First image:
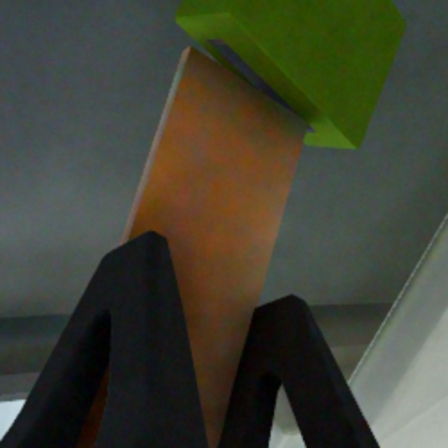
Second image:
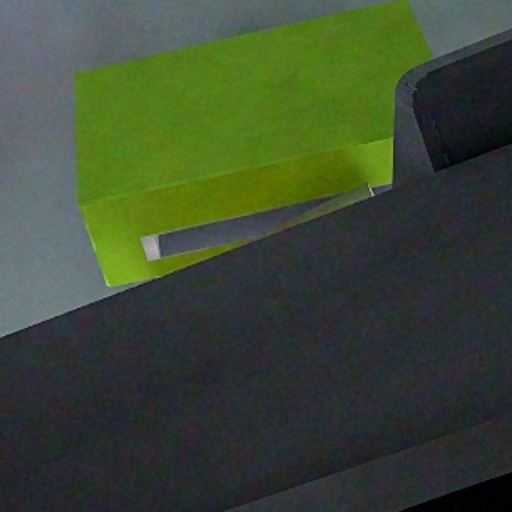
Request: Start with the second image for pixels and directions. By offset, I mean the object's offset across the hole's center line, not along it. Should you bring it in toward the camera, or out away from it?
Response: In toward the camera

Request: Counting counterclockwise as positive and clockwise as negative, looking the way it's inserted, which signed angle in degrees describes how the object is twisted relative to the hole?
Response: 16.5°

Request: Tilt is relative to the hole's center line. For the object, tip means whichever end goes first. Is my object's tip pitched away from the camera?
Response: Yes.

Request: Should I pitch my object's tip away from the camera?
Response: No.

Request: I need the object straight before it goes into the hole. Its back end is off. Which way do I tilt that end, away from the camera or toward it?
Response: Away from the camera.

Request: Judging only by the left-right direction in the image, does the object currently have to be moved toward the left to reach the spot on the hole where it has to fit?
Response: No

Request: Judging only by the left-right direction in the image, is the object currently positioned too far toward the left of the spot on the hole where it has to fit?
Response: Yes

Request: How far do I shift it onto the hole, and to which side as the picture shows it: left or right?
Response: 2.4 mm to the right
